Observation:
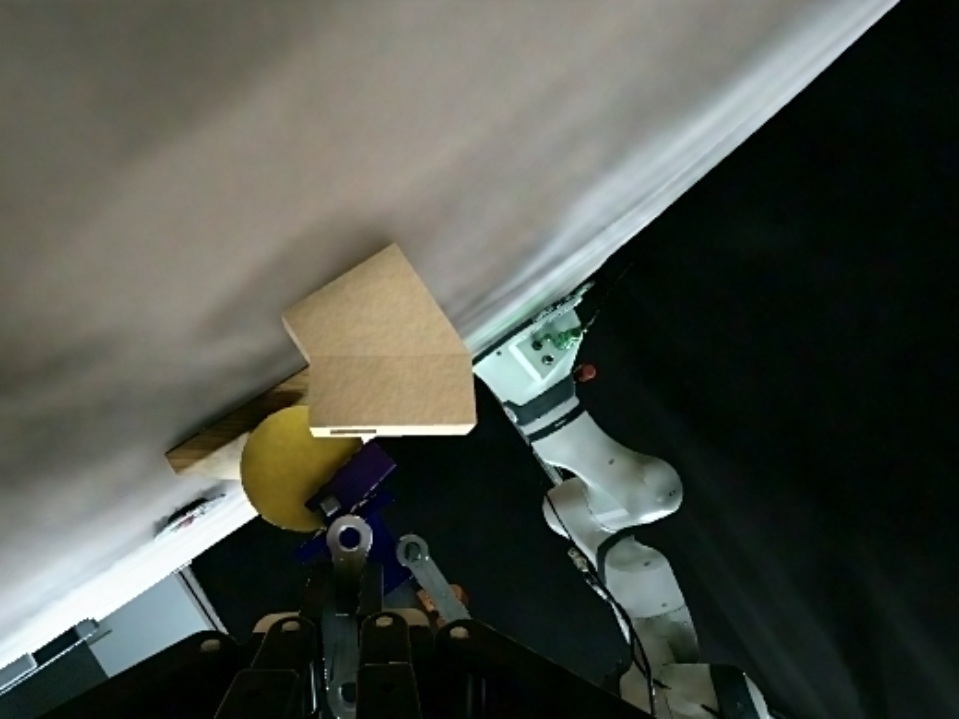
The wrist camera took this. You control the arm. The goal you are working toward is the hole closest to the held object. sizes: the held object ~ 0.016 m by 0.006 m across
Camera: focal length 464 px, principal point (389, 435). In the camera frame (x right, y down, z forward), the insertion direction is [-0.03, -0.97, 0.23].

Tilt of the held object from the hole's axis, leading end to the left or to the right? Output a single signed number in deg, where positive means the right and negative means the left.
0
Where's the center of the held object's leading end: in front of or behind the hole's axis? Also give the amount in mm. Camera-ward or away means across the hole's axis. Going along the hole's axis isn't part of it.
Can't tell exactly from this view: probably between 1.0 mm behind and 14.0 mm behind. I'd look again from closer, or from another side.
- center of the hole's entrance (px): (352, 431)
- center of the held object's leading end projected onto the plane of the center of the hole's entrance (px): (348, 434)
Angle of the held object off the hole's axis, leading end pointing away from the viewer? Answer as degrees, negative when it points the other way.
-2
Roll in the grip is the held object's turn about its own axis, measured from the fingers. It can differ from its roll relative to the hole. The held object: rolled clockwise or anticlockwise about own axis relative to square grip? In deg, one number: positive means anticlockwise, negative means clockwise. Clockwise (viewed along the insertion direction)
2
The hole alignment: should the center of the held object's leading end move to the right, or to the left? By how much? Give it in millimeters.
1.5 mm right
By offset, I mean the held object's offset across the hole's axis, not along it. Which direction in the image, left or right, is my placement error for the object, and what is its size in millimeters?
Left, 1.5 mm
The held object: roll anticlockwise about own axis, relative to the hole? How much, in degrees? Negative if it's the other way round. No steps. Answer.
4
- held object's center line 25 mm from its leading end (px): (350, 587)
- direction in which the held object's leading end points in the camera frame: [-0.03, -0.98, 0.20]
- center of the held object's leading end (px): (349, 515)
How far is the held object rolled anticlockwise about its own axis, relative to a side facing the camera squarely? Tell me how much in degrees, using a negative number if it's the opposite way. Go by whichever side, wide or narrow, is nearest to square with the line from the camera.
5
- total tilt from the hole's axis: 2 degrees
